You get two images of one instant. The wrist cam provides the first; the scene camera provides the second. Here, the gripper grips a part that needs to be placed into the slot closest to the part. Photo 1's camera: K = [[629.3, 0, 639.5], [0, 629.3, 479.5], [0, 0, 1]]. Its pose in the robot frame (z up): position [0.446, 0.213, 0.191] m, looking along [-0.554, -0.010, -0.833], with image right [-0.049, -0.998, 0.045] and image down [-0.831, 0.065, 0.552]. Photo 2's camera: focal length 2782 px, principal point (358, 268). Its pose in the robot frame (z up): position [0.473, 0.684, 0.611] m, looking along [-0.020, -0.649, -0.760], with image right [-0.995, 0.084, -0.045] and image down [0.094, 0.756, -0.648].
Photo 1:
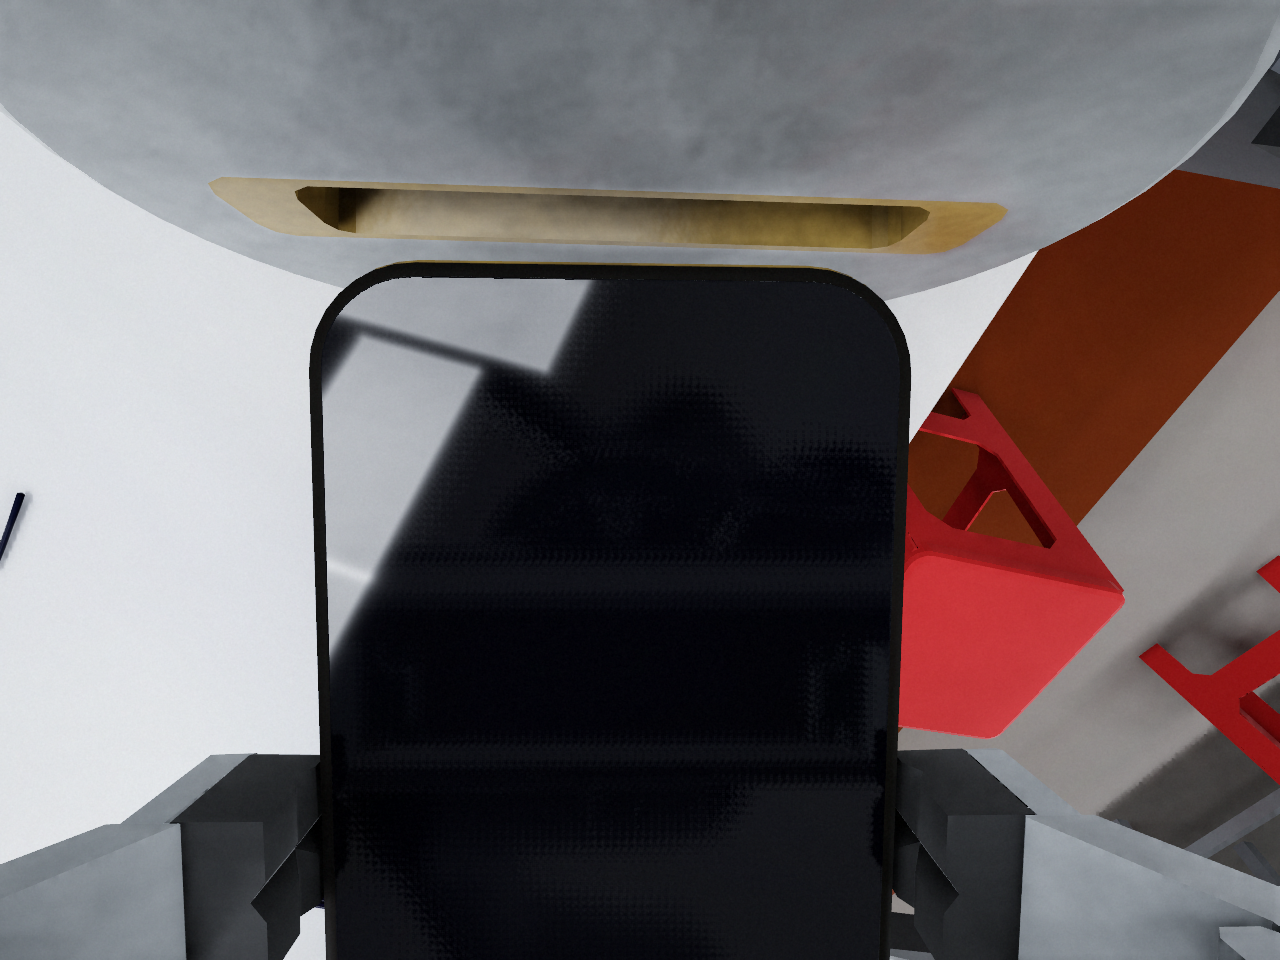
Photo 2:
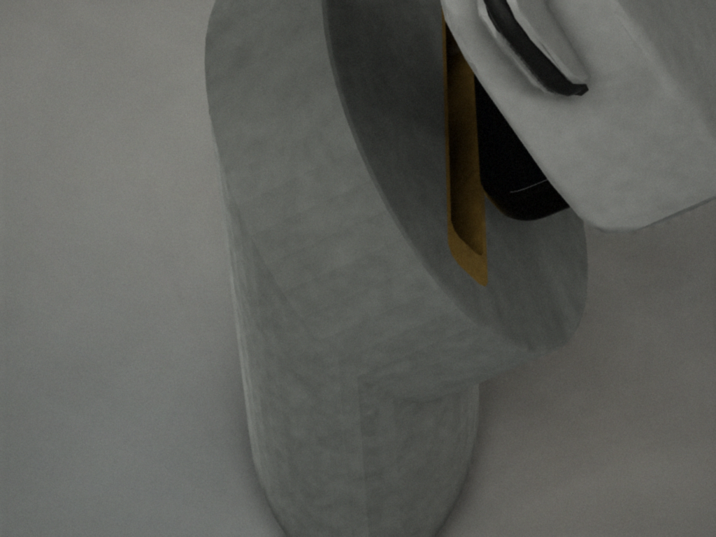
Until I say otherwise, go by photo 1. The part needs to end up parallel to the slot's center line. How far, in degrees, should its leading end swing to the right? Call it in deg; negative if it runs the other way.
0
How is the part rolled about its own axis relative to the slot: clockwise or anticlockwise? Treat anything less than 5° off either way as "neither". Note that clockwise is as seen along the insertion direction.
neither
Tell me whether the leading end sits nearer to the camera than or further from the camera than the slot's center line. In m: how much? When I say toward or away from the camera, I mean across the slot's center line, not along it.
Nearer, 0.002 m
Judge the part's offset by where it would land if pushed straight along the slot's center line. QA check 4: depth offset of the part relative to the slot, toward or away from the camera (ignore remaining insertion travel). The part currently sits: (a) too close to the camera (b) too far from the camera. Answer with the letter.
a
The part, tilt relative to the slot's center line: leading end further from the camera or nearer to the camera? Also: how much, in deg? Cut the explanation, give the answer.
Nearer, 3°
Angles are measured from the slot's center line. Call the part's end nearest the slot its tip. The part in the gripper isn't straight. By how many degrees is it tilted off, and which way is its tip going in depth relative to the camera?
3°, tip toward the camera
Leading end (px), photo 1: (615, 268)
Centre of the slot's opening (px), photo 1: (619, 220)
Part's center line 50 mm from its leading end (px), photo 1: (613, 667)
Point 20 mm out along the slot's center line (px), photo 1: (617, 381)
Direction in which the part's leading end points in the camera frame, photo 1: [0.01, -1.00, -0.07]
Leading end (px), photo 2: (482, 116)
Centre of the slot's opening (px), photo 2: (463, 129)
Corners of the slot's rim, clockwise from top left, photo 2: (445, 5), (474, 36), (483, 260), (451, 229)
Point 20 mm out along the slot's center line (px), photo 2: (531, 97)
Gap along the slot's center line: 0.006 m
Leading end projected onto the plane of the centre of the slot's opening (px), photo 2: (460, 127)
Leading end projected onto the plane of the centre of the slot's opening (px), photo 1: (615, 215)
